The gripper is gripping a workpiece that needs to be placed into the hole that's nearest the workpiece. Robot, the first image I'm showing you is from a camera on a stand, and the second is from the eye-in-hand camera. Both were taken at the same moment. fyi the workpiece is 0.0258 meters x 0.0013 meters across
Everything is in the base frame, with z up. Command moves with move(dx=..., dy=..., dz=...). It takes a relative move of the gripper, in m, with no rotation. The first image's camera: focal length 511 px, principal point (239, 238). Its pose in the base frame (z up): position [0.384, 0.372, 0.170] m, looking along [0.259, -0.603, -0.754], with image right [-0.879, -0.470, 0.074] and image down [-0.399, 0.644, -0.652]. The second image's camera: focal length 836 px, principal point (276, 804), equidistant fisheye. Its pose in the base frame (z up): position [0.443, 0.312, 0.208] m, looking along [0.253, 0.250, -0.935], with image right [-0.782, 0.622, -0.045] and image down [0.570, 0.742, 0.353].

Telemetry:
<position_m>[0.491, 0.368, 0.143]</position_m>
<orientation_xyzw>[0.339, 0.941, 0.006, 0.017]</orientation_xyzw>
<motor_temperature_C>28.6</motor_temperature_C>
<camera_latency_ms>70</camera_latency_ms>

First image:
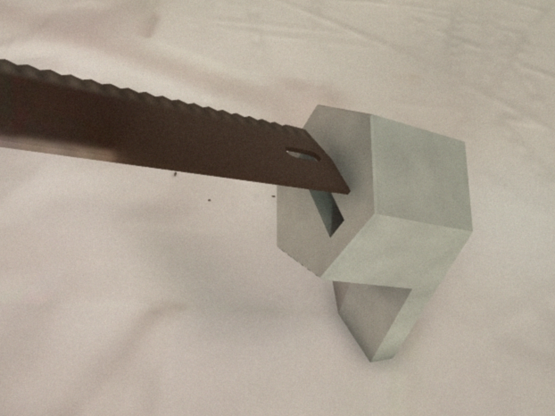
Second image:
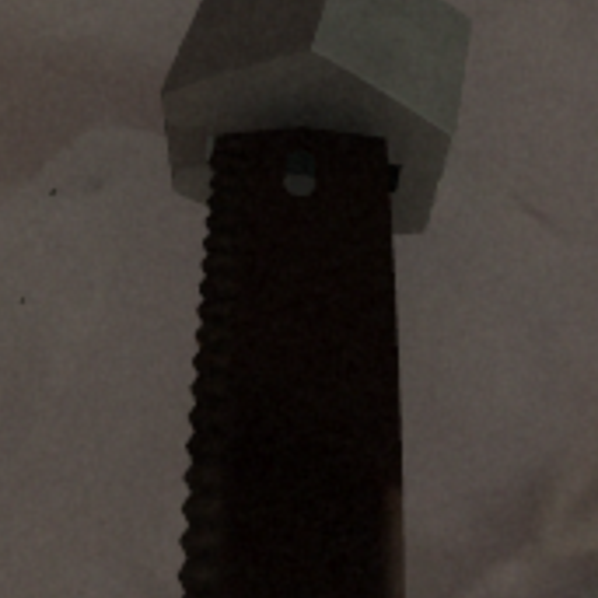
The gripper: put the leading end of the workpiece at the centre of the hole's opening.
move(dx=0.001, dy=0.001, dz=-0.009)
